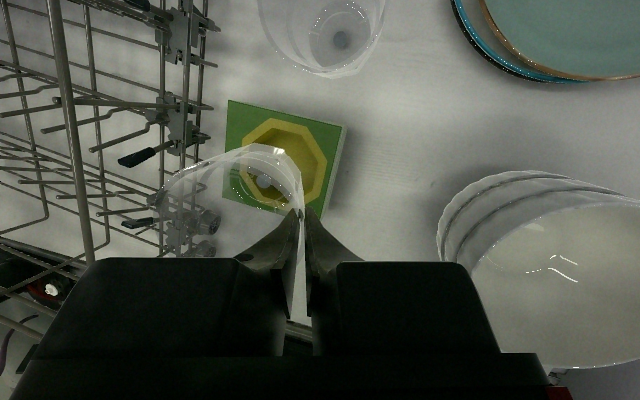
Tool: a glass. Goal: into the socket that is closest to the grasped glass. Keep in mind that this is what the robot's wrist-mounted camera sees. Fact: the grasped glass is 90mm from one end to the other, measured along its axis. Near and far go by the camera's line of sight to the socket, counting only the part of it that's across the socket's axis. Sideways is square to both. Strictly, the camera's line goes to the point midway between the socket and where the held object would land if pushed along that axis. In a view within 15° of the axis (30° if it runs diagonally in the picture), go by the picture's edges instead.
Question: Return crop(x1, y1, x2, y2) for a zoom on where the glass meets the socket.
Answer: crop(100, 30, 320, 250)
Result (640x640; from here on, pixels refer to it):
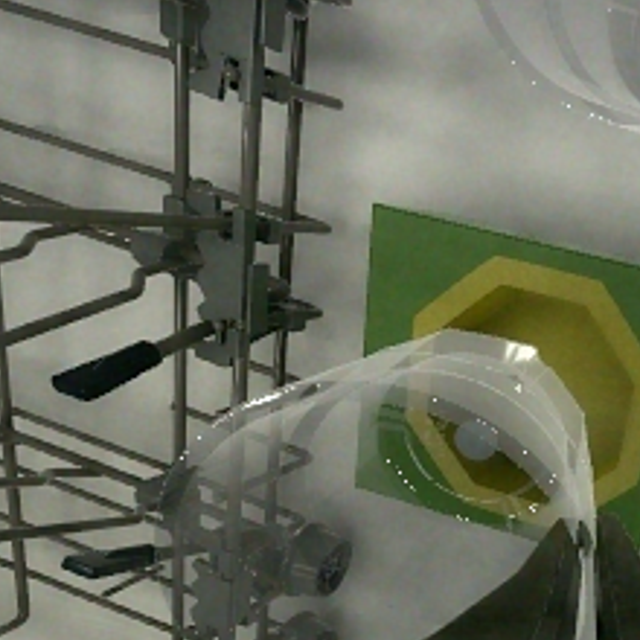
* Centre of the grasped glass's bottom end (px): (480, 433)
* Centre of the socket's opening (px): (526, 400)
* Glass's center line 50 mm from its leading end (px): (438, 504)
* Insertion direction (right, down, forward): [0.22, -0.32, 0.92]
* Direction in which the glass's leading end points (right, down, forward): [-0.01, -0.43, 0.90]
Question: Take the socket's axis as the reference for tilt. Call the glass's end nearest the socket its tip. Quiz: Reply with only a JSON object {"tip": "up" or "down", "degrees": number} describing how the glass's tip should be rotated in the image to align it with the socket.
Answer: {"tip": "down", "degrees": 12}
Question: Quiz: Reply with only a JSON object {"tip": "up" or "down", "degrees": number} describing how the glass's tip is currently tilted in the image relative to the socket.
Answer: {"tip": "up", "degrees": 12}
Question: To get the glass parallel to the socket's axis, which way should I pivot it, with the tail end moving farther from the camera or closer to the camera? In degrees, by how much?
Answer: Farther, 9 degrees
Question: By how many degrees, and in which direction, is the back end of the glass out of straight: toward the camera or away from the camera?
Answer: 9°, toward the camera
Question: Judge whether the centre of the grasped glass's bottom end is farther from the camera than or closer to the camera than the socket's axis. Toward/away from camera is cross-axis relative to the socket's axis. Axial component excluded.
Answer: Farther
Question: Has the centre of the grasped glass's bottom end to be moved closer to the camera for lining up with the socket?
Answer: Yes
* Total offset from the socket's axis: 11.1 mm
